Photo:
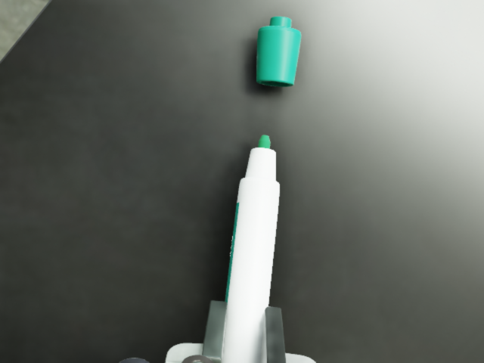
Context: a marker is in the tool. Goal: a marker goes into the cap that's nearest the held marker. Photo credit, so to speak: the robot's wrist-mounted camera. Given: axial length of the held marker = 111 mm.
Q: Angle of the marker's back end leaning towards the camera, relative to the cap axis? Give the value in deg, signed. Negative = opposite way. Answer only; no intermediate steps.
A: 15

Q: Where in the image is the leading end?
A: [265, 135]

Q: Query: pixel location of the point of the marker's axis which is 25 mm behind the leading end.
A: [259, 191]

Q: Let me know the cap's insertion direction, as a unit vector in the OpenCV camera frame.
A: [0.11, -0.99, -0.06]

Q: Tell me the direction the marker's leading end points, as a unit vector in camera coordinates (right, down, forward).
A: [0.12, -0.97, 0.21]

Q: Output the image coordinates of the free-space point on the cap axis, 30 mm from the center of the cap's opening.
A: [267, 151]

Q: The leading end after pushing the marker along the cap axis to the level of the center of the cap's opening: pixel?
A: [271, 82]

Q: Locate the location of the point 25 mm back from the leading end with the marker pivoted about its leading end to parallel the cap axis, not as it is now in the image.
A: [258, 192]
